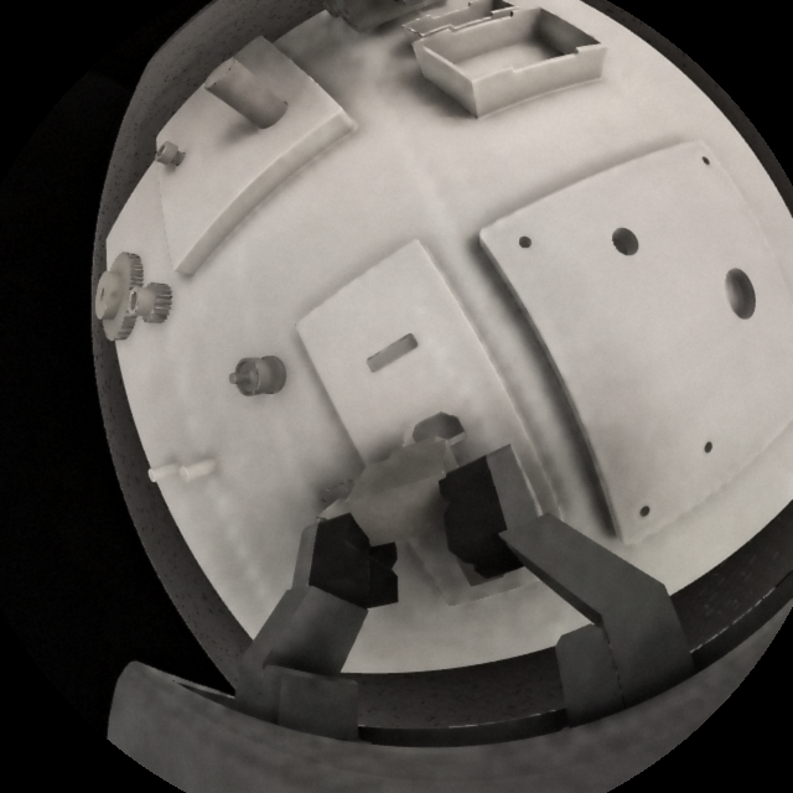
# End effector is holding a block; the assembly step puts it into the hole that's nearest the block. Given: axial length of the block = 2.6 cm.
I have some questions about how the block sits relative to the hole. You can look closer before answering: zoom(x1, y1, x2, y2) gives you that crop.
zoom(330, 360, 510, 540)
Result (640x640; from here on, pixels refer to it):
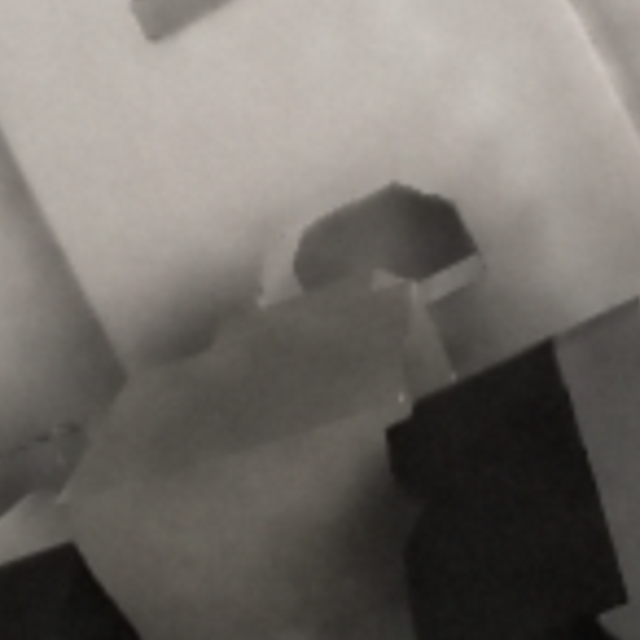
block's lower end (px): (319, 340)
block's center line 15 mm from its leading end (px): (292, 443)
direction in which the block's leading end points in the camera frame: [0.18, -0.26, 0.95]
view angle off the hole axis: 18°
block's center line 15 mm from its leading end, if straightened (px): (263, 410)
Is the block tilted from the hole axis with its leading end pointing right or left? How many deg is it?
7° left
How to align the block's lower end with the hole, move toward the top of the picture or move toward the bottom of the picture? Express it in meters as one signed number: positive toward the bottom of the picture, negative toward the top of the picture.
-0.0037
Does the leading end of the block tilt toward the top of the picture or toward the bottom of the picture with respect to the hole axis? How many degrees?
8° up
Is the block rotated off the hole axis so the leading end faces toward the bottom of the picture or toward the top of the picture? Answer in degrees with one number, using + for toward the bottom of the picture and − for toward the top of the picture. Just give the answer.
-8
